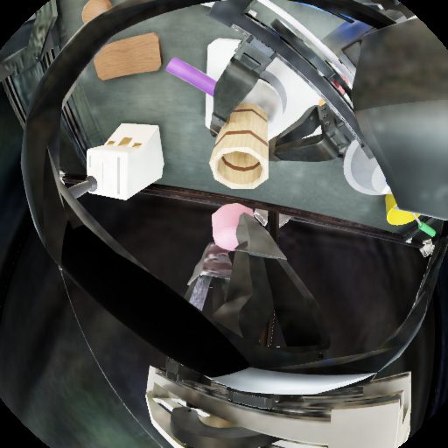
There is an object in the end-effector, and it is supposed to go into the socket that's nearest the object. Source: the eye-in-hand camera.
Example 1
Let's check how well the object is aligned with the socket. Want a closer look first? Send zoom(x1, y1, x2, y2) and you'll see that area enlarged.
zoom(180, 160, 330, 310)
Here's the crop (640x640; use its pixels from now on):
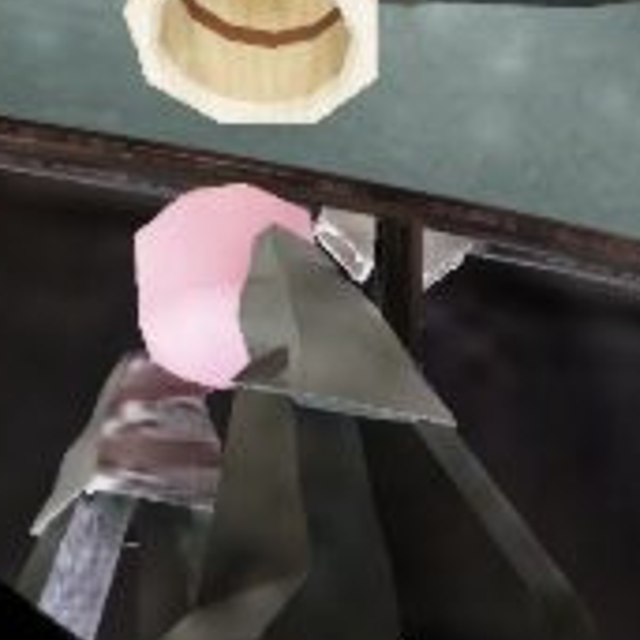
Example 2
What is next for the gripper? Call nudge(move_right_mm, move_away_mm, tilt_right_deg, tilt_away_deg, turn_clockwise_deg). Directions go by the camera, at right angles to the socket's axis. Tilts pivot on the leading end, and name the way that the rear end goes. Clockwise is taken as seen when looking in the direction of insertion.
nudge(0.5, -12.0, -13, 3, 0)
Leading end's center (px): (222, 221)
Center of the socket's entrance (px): (253, 44)
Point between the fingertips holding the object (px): (237, 300)
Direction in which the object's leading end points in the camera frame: [-0.07, -0.83, 0.55]
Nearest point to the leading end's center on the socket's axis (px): (232, 177)
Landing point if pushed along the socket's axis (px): (243, 91)
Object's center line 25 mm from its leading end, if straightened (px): (199, 360)
